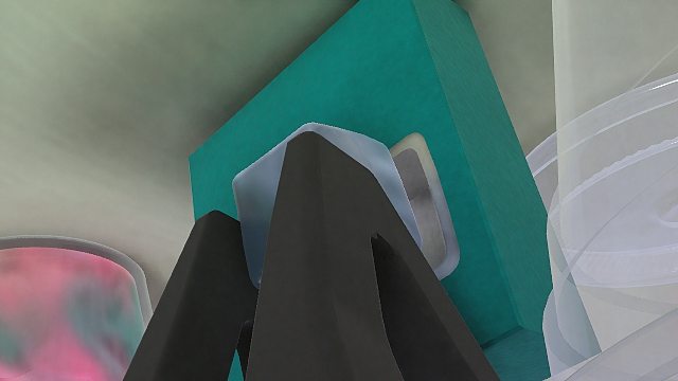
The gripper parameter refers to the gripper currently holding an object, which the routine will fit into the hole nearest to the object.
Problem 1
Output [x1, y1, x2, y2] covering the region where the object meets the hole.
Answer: [190, 31, 540, 381]
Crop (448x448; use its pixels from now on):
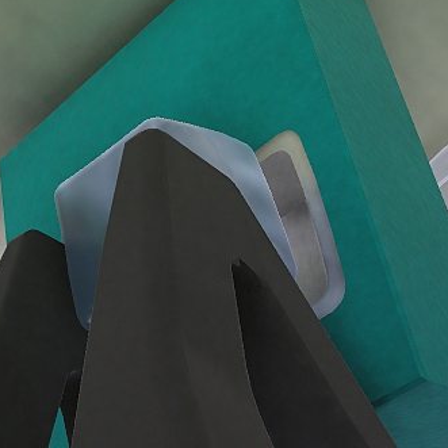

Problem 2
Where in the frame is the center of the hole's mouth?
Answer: (243, 259)

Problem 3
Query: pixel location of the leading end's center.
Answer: (223, 246)

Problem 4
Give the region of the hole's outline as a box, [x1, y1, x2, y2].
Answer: [168, 141, 334, 377]

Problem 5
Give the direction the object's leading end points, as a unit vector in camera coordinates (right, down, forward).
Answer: [0.65, 0.17, 0.74]

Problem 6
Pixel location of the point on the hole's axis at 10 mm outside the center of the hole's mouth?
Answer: (182, 236)

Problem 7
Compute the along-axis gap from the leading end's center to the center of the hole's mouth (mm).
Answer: 4

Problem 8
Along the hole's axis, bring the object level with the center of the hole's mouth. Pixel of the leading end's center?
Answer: (244, 254)

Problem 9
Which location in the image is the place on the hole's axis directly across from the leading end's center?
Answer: (222, 251)

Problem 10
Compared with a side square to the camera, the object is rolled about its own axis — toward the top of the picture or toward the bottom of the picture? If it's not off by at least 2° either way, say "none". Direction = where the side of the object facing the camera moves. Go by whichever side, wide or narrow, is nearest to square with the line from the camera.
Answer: up

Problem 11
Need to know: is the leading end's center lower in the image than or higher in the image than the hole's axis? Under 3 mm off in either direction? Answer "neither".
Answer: neither

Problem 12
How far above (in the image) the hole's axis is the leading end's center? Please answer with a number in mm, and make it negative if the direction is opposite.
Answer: 1

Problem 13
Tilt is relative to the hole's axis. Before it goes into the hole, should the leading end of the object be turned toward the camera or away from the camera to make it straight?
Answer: toward

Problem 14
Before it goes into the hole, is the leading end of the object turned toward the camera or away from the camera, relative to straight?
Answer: away

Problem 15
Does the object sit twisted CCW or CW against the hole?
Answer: It sits twisted 3° CW.

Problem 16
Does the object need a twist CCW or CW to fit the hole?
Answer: It needs a 3° twist CCW.

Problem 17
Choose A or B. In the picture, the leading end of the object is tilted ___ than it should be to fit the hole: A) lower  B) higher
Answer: B

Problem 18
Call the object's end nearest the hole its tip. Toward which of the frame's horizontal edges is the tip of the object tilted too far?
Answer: Toward the top edge
